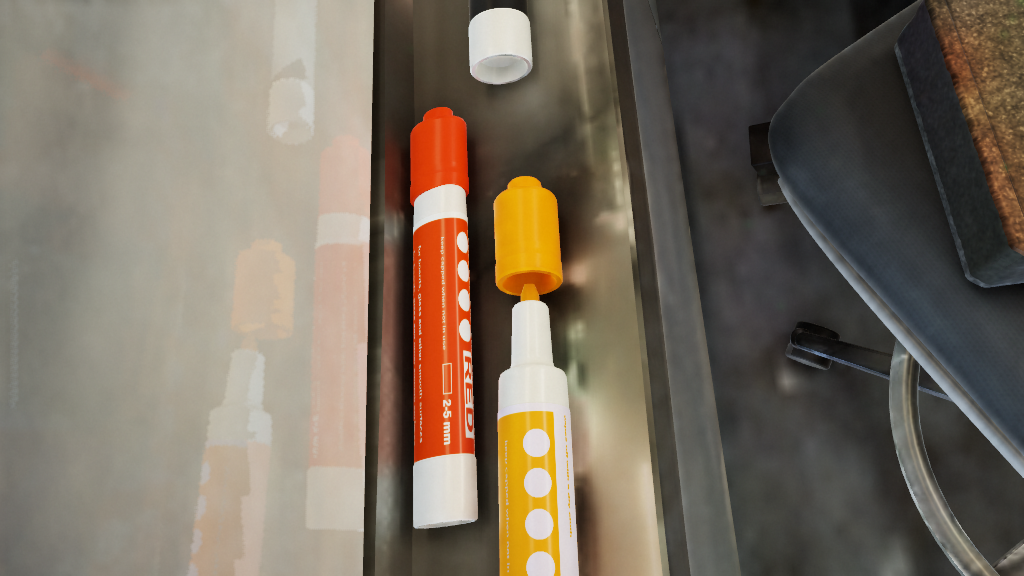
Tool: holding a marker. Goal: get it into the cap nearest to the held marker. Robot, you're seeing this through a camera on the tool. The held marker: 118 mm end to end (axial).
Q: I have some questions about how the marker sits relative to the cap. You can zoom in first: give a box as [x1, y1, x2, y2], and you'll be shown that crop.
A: [420, 220, 600, 400]
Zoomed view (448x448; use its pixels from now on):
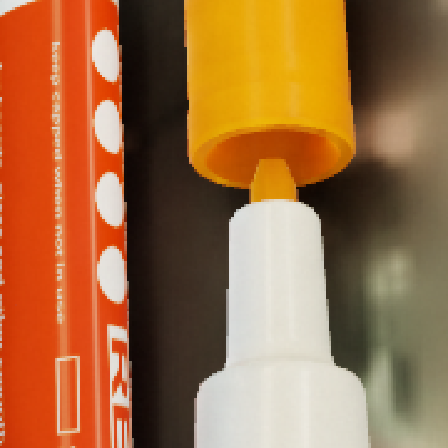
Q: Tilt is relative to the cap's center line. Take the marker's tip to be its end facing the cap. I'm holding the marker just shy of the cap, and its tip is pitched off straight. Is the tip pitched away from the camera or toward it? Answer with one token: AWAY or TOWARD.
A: AWAY
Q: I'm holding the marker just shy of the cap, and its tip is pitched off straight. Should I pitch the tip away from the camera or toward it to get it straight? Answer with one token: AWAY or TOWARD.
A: TOWARD
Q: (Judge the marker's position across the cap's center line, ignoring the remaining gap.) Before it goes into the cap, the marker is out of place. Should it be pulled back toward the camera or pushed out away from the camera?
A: Pushed out
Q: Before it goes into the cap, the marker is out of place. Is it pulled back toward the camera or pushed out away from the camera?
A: Pulled back
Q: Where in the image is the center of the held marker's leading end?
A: [272, 161]
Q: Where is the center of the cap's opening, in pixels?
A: [272, 158]
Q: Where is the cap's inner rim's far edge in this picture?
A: [273, 183]
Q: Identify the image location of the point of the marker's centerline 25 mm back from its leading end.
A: [281, 388]
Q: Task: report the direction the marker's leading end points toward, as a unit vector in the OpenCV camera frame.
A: [-0.02, -0.90, 0.44]
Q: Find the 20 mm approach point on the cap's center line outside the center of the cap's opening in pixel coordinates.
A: [281, 336]
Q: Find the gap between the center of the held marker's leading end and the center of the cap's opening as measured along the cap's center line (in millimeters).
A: 1.8 mm
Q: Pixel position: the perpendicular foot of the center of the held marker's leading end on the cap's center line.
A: [273, 173]
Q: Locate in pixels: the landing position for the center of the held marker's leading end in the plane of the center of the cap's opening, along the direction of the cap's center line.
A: [271, 145]
